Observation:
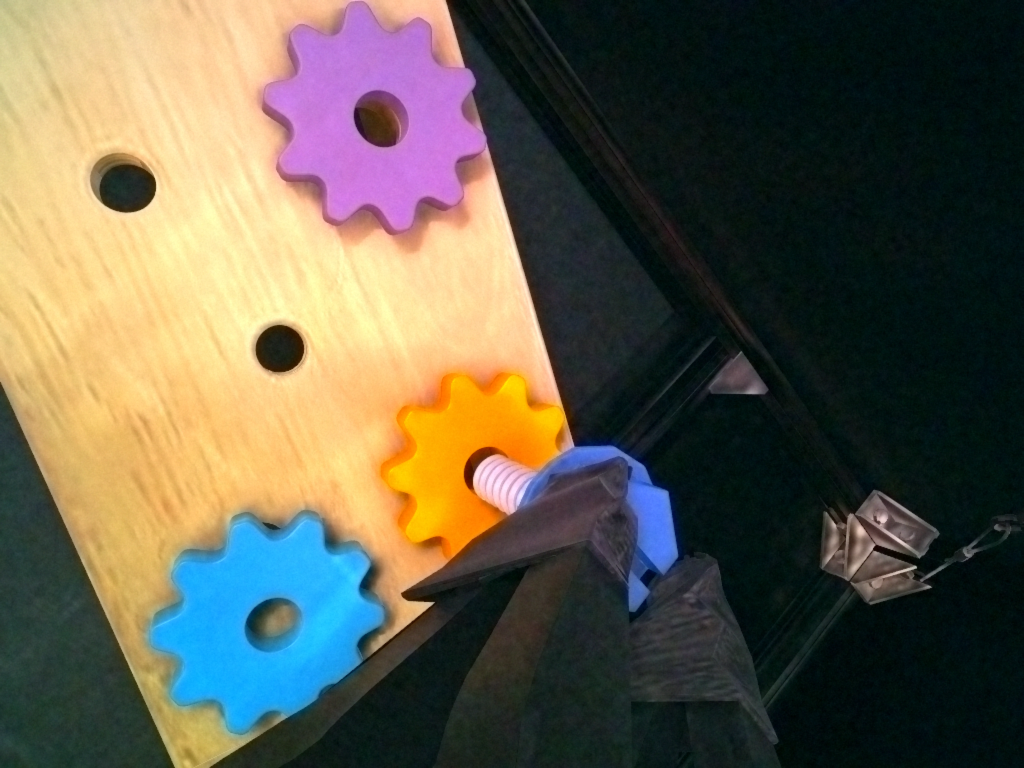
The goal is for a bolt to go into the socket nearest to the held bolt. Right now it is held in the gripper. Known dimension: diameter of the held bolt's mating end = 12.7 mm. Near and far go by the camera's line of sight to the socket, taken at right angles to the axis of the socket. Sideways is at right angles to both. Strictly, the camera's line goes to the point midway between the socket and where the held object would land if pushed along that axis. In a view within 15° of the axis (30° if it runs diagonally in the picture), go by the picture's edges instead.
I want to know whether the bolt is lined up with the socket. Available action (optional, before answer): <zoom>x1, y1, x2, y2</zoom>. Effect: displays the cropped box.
<zoom>440, 410, 570, 540</zoom>
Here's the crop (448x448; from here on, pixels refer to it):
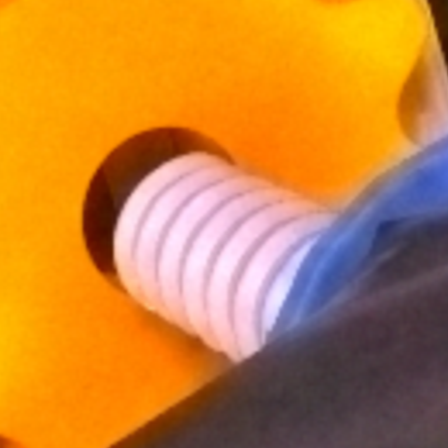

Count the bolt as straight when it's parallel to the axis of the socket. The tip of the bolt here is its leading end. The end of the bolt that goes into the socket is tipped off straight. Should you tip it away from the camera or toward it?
away

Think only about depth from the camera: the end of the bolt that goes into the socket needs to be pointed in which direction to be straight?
Away from the camera

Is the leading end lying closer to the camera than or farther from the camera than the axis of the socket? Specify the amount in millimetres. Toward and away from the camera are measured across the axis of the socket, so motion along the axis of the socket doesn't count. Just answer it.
0.3 mm closer

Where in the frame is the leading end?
(179, 221)

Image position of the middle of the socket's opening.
(166, 213)

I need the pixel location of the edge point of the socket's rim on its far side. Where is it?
(236, 252)

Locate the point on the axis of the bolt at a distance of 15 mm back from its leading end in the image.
(269, 268)

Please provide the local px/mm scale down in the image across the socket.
13.0

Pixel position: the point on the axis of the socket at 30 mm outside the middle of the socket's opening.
(324, 301)

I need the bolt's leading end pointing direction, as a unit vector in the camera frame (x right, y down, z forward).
[-0.44, -0.10, 0.89]

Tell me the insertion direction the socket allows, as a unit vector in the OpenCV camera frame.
[-0.38, -0.07, 0.92]

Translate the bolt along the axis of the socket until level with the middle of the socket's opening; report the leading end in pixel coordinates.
(163, 212)

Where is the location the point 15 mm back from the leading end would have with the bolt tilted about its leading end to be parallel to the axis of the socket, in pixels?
(254, 263)
